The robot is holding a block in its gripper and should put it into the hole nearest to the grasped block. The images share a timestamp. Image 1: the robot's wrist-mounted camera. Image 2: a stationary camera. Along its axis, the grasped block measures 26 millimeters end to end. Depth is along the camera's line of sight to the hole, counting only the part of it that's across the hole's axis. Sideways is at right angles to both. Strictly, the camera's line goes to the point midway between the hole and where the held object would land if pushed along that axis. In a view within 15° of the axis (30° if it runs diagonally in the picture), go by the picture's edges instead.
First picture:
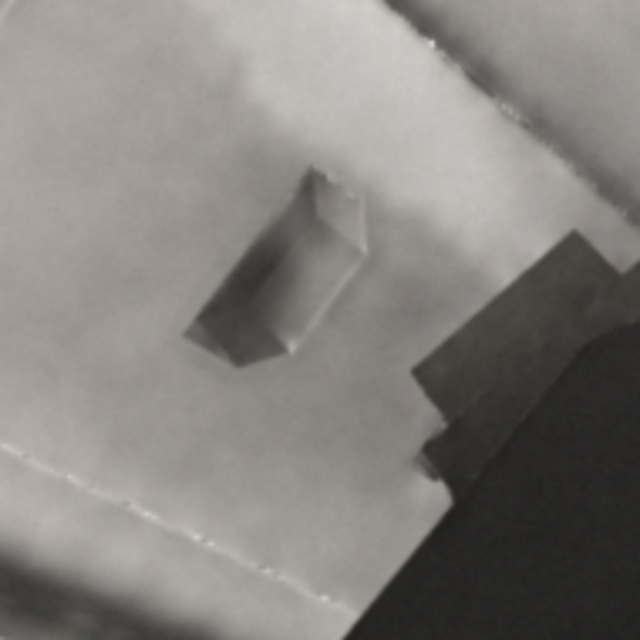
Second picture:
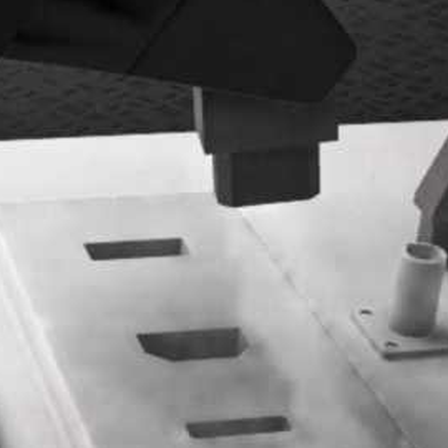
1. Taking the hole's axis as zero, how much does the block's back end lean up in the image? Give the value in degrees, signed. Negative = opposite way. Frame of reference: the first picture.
-8
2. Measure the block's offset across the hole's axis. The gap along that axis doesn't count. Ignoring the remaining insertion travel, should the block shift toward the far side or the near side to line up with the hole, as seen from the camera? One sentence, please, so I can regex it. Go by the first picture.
It should shift toward the near side.
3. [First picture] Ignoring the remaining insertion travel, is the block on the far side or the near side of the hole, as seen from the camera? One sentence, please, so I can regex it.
It is on the far side.
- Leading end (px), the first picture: (519, 330)
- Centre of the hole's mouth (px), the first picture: (288, 277)
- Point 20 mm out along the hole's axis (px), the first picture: (387, 370)
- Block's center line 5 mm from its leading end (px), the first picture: (547, 363)
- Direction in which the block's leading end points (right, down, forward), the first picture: [-0.43, -0.47, 0.77]
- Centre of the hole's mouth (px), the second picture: (196, 344)
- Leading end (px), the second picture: (267, 194)
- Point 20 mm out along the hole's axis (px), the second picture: (206, 236)
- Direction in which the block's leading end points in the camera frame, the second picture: [0.10, 0.85, 0.51]
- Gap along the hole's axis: 28 mm
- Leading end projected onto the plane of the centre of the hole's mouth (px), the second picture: (249, 345)
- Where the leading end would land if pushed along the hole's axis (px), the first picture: (362, 209)
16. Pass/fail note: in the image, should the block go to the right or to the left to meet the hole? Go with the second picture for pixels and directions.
To the left
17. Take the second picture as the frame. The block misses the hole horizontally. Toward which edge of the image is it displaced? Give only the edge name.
right
